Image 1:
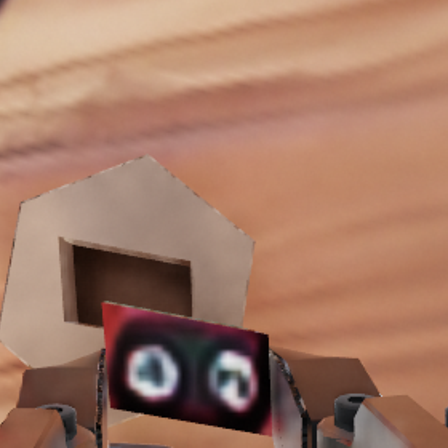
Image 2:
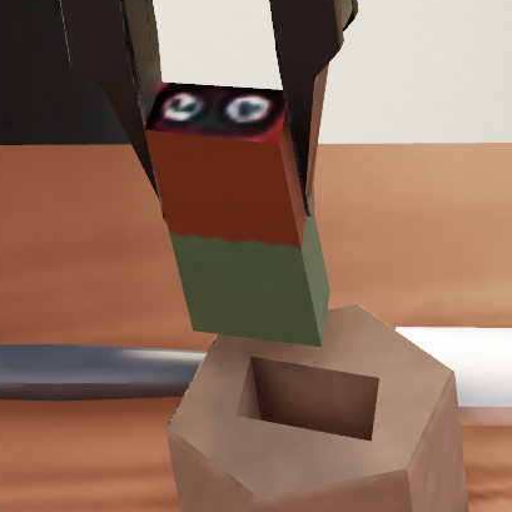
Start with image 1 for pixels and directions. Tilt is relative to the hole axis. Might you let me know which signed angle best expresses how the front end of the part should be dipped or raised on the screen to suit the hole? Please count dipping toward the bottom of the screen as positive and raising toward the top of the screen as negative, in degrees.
+1.5°

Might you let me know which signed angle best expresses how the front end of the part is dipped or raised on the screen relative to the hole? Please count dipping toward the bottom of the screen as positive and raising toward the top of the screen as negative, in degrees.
-1.5°

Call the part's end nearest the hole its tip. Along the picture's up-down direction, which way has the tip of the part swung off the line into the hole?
Upward

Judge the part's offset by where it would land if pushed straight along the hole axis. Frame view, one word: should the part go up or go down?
up

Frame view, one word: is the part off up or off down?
down

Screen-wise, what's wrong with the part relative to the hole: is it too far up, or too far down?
It's too far down on the screen.

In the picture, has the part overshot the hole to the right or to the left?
It has overshot to the right.

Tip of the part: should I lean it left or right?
Right.
